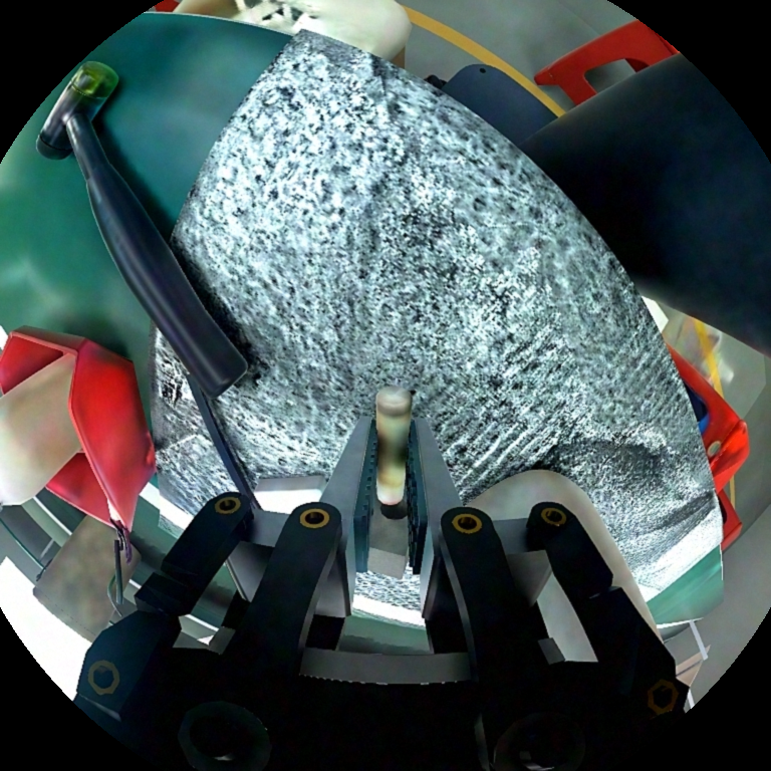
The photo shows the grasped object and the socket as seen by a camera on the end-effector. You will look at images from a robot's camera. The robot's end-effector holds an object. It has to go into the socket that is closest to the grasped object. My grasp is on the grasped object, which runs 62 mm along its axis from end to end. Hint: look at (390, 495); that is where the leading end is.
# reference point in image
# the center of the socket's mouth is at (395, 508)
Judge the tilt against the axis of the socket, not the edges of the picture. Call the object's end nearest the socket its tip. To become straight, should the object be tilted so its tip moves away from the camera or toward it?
It should be tilted so its tip moves toward the camera.
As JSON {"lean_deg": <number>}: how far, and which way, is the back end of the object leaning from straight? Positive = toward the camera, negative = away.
{"lean_deg": 8.4}
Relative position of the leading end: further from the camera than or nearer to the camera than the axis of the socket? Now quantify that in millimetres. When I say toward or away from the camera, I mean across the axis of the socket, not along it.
6.7 mm further
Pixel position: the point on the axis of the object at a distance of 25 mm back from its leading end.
(391, 463)
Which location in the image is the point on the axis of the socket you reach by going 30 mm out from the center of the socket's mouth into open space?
(398, 462)
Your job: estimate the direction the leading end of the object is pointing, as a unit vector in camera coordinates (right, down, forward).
[-0.01, 0.81, 0.58]
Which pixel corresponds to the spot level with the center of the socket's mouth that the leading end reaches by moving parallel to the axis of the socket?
(390, 498)
